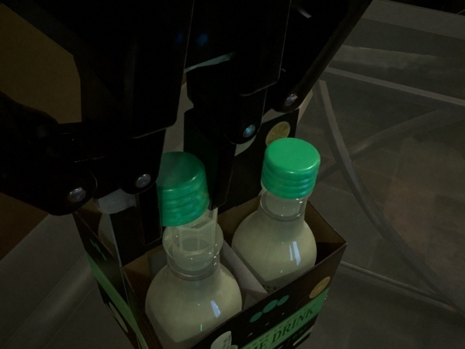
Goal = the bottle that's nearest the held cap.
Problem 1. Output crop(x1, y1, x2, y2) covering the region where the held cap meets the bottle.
crop(90, 130, 230, 270)
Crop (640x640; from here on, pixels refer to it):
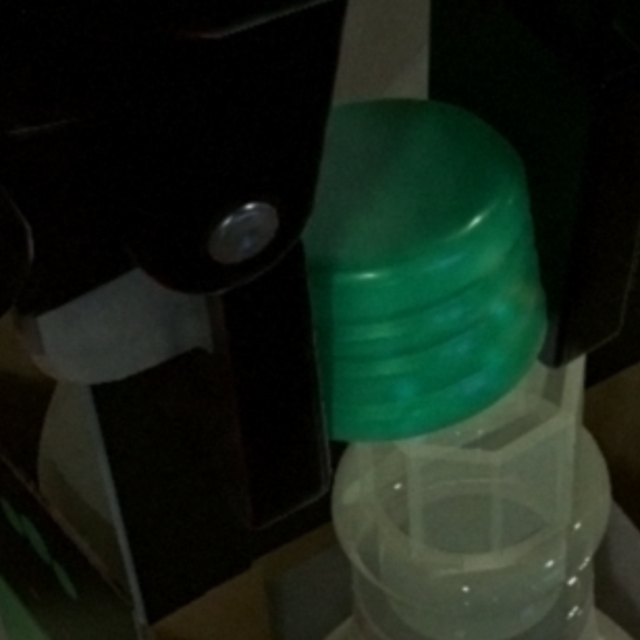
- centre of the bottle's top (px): [470, 374]
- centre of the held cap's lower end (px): [396, 345]
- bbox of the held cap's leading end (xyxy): [245, 254, 548, 448]
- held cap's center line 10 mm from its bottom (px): [377, 250]
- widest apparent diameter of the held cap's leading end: 308 px
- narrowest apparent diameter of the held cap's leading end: 188 px
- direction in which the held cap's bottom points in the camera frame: [0.08, 0.82, 0.57]
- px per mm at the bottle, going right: 11.7
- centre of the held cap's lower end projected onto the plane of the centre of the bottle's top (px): [398, 374]
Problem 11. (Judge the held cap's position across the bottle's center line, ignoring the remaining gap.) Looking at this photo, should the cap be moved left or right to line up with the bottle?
It should be moved right.
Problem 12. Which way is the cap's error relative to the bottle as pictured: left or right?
Left
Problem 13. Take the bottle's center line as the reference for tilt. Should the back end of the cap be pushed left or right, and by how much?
Right, 7°
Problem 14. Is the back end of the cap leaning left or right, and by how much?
Left, 7°
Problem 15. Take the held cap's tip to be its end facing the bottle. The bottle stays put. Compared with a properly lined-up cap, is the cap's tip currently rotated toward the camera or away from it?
The tip is rotated 9° toward the camera.
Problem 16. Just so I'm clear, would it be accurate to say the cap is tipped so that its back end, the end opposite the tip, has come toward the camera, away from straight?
No
